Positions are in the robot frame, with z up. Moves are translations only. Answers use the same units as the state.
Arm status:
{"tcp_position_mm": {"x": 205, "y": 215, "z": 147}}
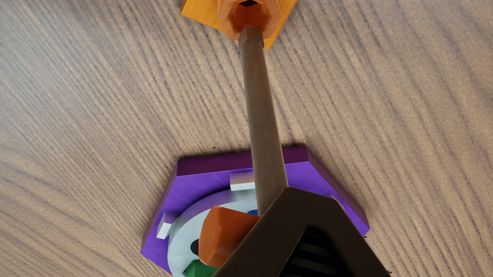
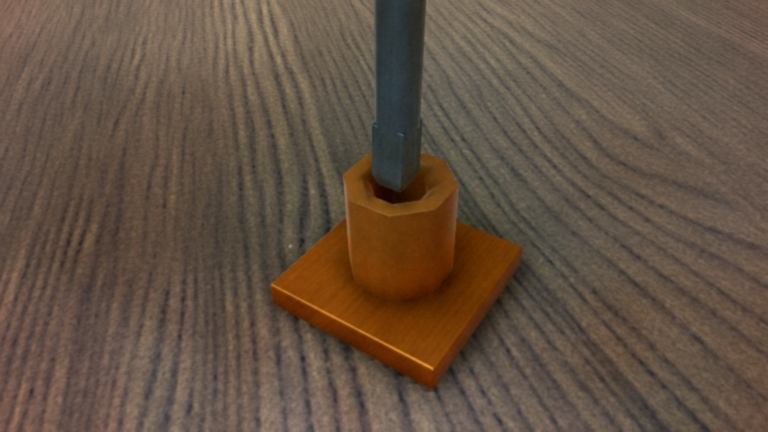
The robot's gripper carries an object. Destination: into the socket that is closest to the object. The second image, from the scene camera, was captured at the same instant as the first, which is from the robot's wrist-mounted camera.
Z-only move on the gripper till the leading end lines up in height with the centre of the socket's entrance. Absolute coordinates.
{"x": 205, "y": 215, "z": 144}

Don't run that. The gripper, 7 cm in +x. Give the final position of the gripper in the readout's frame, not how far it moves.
{"x": 275, "y": 215, "z": 147}
